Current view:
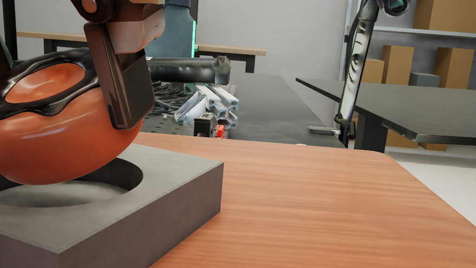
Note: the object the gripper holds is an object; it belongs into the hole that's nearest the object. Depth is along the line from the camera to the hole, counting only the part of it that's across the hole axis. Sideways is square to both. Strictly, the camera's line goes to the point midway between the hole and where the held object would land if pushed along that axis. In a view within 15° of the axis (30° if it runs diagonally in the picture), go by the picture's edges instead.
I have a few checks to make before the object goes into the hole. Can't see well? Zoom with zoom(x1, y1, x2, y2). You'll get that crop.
zoom(0, 0, 250, 250)
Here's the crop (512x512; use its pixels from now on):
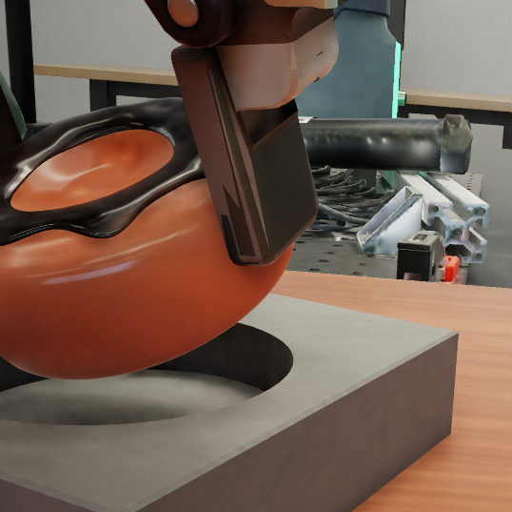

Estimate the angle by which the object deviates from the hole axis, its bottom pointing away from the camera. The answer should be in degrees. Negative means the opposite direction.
+19.8

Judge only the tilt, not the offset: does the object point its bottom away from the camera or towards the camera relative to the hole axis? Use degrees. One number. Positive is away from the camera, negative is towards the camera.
+19.8

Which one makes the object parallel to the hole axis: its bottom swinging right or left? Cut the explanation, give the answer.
Left

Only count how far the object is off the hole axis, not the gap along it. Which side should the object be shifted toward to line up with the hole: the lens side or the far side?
the lens side

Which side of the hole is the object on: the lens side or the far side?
the far side
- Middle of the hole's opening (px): [121, 358]
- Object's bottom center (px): [150, 276]
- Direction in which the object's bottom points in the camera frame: [0.16, 0.77, 0.62]
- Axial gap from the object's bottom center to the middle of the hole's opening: 15.3 mm
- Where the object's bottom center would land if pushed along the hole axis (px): [150, 351]
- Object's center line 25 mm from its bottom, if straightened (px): [150, 147]
